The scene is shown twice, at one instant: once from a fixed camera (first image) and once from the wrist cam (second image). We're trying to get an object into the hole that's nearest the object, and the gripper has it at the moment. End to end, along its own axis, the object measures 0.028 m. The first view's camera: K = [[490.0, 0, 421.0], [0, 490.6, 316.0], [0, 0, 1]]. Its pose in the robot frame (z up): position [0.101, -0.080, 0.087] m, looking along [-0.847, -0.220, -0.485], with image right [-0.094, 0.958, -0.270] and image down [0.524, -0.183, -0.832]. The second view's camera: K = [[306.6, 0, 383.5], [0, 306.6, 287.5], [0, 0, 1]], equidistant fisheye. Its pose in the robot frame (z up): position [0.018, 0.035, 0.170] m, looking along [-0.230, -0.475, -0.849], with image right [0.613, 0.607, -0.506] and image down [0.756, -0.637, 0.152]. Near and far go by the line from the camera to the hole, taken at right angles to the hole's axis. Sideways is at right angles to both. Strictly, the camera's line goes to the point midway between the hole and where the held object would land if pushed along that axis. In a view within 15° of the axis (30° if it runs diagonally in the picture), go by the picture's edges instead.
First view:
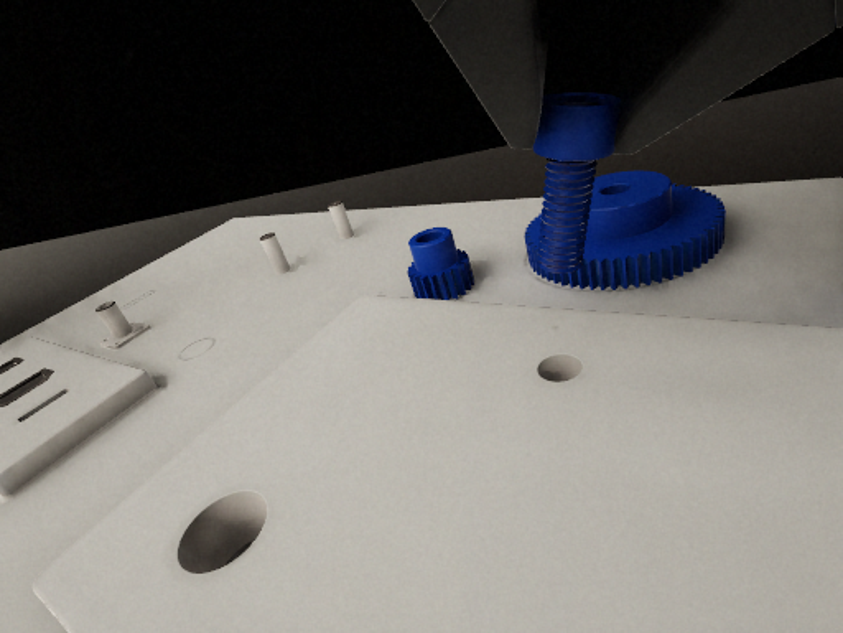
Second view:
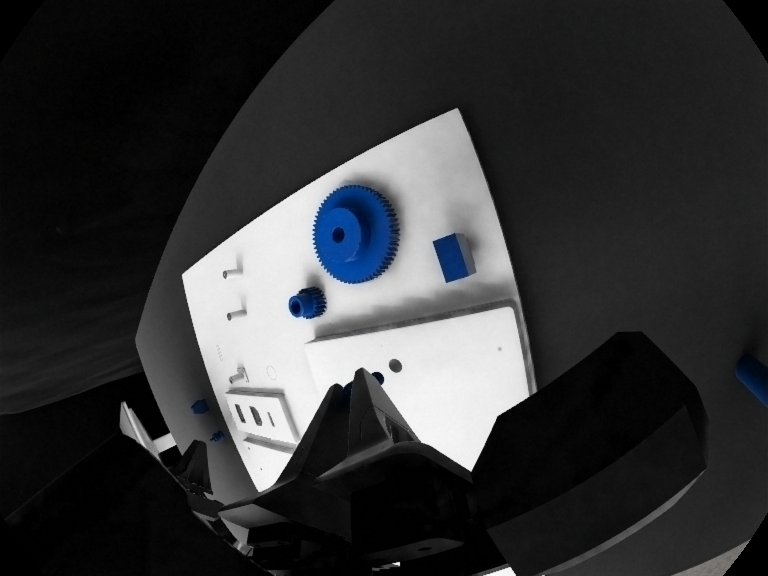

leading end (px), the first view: (558, 263)
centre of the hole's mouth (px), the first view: (559, 367)
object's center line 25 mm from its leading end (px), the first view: (576, 120)
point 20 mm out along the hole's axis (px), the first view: (545, 285)
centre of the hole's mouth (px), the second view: (395, 365)
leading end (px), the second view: (377, 378)
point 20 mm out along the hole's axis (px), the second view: (377, 378)
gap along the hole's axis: 24 mm
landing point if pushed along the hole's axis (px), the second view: (398, 363)
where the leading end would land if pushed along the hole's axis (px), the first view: (574, 364)
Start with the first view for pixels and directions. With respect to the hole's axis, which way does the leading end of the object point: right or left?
left
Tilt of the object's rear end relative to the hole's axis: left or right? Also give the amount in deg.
right, 13.6 degrees
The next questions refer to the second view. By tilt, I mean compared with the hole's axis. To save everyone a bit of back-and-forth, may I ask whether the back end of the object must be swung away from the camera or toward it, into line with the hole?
Away
